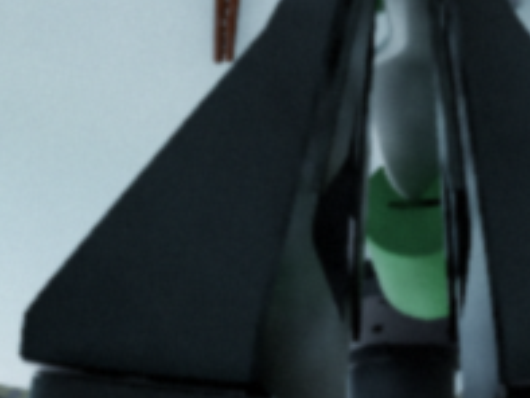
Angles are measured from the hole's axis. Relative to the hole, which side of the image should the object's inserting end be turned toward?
Right
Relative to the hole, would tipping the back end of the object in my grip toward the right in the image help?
No
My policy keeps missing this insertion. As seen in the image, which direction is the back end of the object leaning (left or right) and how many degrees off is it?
Right, 1.8 degrees
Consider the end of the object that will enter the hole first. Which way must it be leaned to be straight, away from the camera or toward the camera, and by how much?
Toward the camera, 13.3°
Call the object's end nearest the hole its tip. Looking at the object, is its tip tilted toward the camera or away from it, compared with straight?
away
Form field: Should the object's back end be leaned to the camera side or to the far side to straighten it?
The back end should be leaned 13.3° to the far side.
